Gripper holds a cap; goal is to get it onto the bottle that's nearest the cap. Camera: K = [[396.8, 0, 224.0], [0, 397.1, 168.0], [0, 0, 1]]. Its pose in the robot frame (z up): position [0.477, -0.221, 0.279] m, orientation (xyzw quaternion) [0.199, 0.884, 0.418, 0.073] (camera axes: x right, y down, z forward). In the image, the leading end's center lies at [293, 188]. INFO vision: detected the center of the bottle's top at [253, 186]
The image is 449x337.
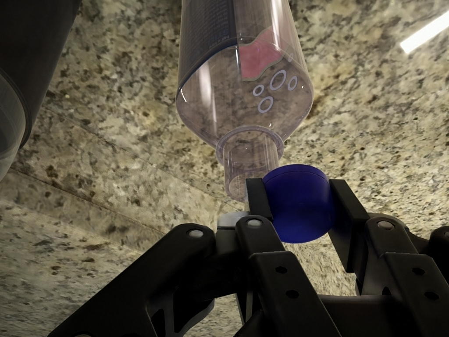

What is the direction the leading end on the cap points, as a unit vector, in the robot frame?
[-0.01, 0.08, -1.00]
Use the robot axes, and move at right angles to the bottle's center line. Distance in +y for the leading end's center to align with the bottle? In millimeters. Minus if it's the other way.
-3.4
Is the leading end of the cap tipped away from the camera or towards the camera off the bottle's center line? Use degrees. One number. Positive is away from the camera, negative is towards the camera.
4
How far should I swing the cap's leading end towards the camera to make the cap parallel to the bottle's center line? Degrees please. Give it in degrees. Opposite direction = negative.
4
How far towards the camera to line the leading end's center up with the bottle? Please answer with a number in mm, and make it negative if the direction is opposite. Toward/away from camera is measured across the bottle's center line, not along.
-0.7
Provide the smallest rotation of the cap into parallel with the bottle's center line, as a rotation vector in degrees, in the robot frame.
[-5, 0, 0]
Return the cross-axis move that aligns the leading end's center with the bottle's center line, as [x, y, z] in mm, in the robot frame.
[16.4, -3.4, 0.0]
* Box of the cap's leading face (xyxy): [258, 163, 328, 209]
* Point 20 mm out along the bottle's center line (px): [257, 225]
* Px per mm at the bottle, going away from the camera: 1.4
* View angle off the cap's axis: 50 degrees
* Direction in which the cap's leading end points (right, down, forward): [0.00, -0.72, 0.69]
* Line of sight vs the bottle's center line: 53 degrees
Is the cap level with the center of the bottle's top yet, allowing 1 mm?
No
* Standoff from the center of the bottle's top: 4.2 mm
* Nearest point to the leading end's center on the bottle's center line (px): [254, 194]
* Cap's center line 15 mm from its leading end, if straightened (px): [298, 218]
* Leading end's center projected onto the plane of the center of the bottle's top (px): [291, 180]
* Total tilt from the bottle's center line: 5 degrees
